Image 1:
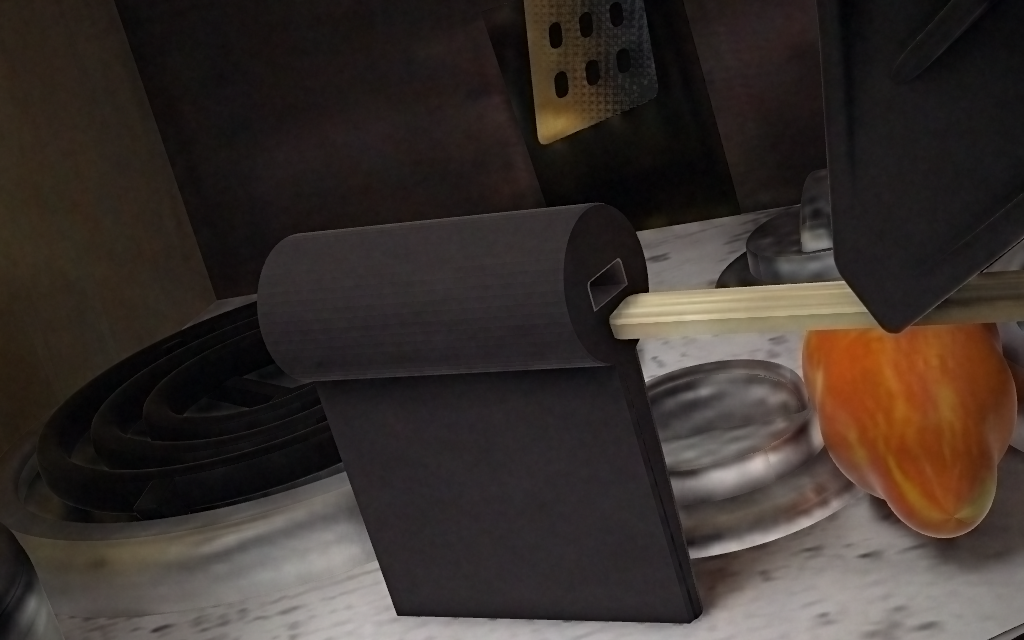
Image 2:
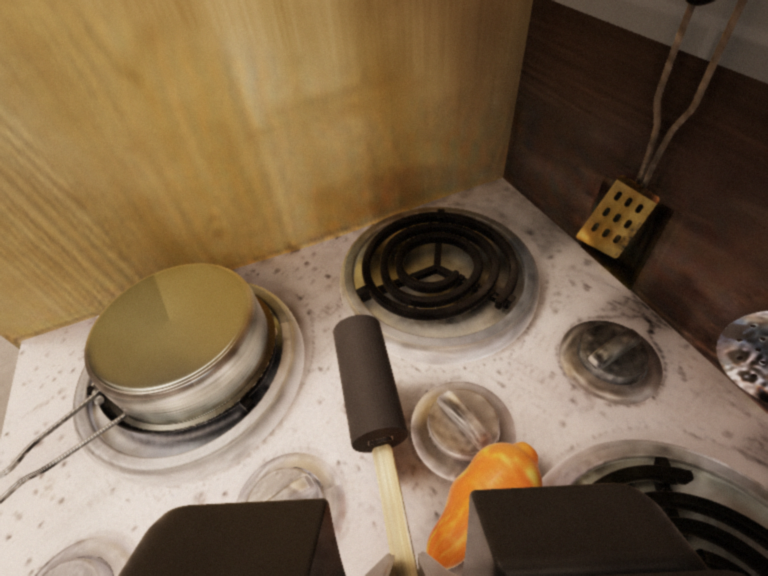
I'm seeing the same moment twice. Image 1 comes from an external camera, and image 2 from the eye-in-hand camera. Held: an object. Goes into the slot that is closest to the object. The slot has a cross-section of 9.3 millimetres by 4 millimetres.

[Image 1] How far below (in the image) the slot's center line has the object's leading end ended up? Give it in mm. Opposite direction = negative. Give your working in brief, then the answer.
Leading end at (620, 316), slot at (607, 283)
Gap along the axis ≈ 0.7 mm
Pushed straight in, it lands at (616, 316)
Its miss has a component of 33.0 px down in the image
Scale that way ≈ 7.07 px/mm
Offset = 33.0 / 7.07 = 4.7 mm
Final answer: 4.7
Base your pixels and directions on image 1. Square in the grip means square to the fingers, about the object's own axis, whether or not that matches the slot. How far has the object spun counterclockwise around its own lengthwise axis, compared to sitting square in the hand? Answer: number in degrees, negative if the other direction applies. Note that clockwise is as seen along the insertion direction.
8
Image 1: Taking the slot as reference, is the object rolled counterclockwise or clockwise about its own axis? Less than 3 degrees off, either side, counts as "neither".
counterclockwise
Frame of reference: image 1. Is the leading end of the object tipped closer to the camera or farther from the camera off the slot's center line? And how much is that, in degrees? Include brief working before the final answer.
If it were straight, the object would be seen about 58° from end-on
It's seen about 58° from end-on
Its tail end leans 58 - 58 = 0°
Final answer: 0 degrees
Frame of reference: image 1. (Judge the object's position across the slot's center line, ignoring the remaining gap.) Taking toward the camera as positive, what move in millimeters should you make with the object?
1.8 mm
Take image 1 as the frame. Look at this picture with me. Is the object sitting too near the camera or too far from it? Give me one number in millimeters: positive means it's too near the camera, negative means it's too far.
-1.8 mm
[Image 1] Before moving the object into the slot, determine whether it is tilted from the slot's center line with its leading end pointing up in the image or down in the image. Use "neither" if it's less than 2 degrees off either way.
neither
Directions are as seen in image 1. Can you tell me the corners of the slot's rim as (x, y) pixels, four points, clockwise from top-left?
(588, 283), (619, 258), (626, 284), (595, 309)
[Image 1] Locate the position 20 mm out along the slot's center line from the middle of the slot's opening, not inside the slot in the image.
(732, 274)
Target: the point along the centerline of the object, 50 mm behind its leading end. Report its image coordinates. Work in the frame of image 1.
(950, 297)
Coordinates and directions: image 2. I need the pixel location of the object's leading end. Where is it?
(381, 447)
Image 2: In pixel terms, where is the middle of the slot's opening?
(380, 440)
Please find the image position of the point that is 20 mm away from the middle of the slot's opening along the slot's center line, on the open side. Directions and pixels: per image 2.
(391, 493)
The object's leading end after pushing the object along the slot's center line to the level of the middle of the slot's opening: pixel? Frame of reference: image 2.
(381, 445)
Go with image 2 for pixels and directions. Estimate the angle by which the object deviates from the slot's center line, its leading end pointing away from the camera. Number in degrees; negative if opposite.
0
